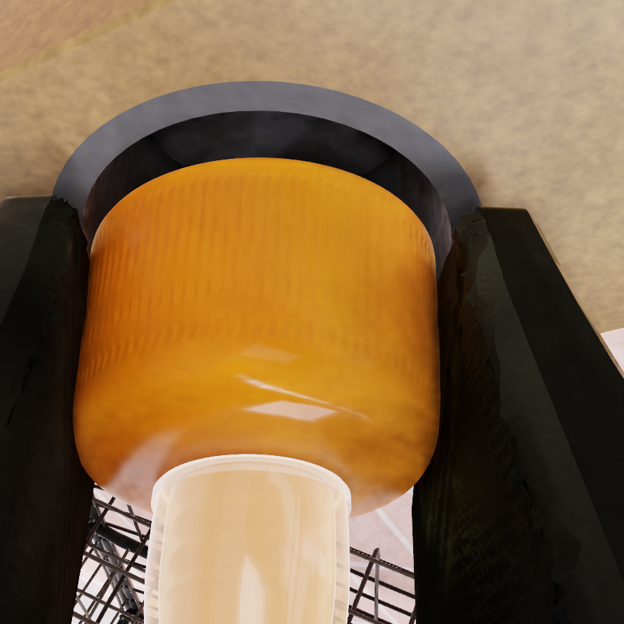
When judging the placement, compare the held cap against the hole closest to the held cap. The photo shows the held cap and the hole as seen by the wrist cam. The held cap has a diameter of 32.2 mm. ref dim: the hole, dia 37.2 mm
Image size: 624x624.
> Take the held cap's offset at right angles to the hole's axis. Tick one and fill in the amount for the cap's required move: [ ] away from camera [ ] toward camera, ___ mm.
Away from camera, 3.4 mm
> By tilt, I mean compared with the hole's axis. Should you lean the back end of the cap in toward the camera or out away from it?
toward
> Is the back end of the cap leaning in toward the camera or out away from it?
away
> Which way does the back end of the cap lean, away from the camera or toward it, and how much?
Away from the camera, 4 degrees.
